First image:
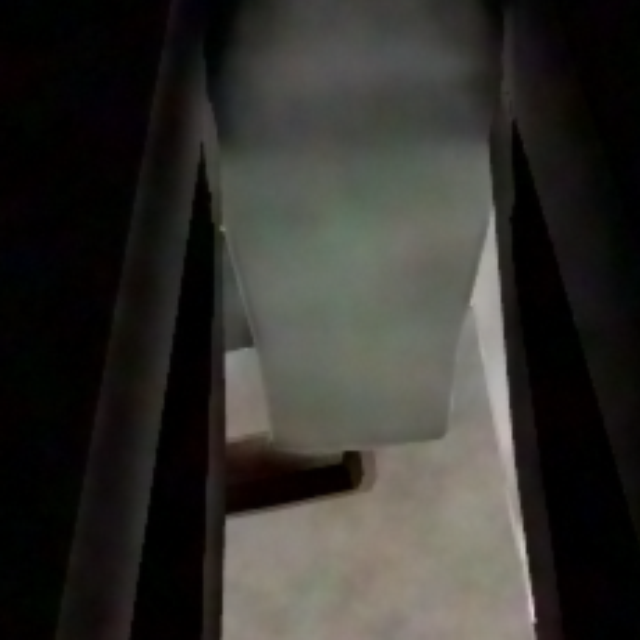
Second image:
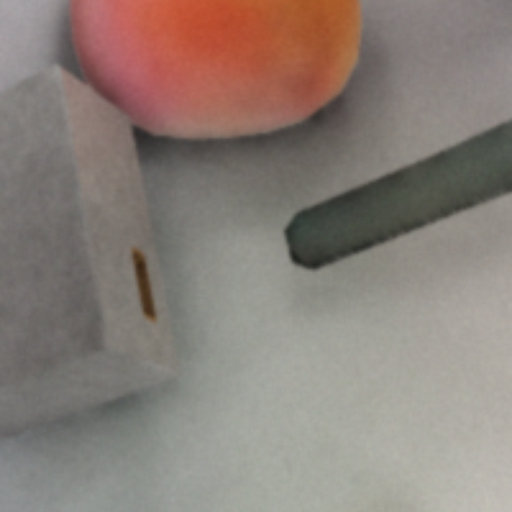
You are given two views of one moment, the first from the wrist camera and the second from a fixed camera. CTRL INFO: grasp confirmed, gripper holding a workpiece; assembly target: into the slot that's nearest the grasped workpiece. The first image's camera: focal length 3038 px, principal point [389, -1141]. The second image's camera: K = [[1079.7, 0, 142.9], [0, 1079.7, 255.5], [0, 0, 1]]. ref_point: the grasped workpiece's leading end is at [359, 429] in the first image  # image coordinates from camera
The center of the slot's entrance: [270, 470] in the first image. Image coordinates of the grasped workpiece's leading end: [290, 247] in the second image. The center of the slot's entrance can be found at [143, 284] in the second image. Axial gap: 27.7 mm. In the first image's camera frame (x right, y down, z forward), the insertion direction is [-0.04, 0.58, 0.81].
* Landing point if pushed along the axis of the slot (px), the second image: [141, 305]
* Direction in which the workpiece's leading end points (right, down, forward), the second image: [-0.84, 0.37, 0.39]
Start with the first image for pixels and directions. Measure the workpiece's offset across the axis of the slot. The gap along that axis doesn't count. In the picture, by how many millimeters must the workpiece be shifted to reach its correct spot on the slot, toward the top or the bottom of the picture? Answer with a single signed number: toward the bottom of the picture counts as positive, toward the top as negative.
-1.7 mm
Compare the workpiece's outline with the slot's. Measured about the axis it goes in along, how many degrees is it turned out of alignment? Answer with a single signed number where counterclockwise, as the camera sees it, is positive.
-7.4 degrees
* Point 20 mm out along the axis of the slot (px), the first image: [271, 418]
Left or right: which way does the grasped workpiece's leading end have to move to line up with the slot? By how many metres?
0.0050 m left
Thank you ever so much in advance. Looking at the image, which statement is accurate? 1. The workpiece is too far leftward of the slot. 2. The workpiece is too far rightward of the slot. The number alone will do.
2
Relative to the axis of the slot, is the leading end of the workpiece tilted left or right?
Right
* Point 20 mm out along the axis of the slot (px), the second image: [247, 243]
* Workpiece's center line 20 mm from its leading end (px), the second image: [410, 196]
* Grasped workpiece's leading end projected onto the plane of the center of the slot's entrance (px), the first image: [348, 500]
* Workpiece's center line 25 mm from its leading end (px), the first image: [358, 348]
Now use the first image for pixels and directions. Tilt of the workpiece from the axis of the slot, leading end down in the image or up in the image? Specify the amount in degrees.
0.1 deg up
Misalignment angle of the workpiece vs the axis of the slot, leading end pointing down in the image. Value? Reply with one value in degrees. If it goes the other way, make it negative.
-0.1
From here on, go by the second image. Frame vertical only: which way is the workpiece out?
Toward the bottom
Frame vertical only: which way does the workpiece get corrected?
Toward the top
